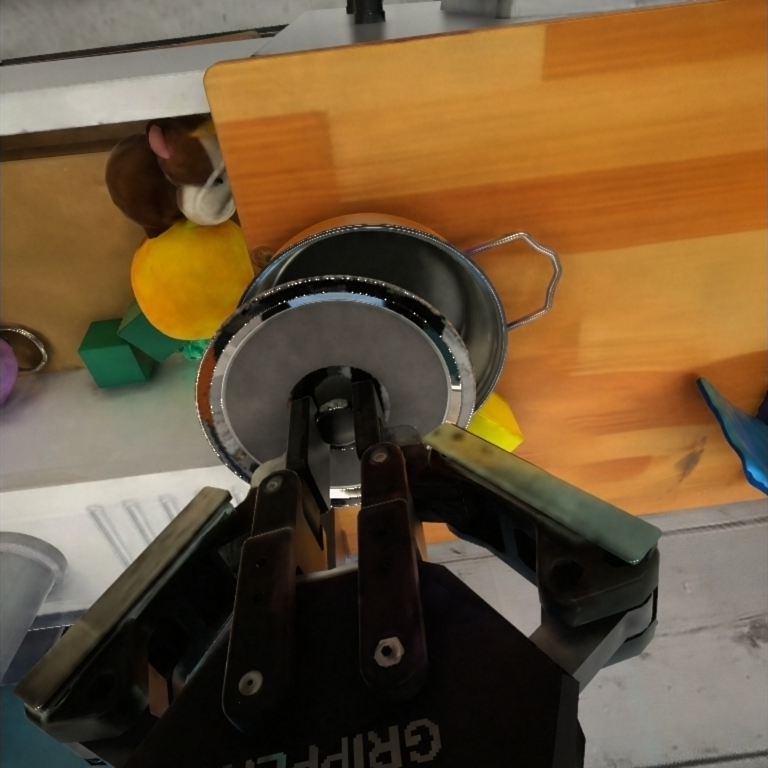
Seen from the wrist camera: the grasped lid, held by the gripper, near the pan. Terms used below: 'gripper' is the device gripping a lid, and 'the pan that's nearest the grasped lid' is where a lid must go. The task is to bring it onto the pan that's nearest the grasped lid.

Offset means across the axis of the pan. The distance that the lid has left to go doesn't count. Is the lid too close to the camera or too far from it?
Too far

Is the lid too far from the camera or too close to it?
Too far from the camera, by 12.8 mm.

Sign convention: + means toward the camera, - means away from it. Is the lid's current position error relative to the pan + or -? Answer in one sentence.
The error is -.

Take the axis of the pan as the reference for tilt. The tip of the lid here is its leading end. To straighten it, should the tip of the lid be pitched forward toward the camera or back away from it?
The tip should be pitched forward toward the camera.

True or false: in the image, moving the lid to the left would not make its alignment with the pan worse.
False

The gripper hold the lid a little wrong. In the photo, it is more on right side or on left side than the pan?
Left side
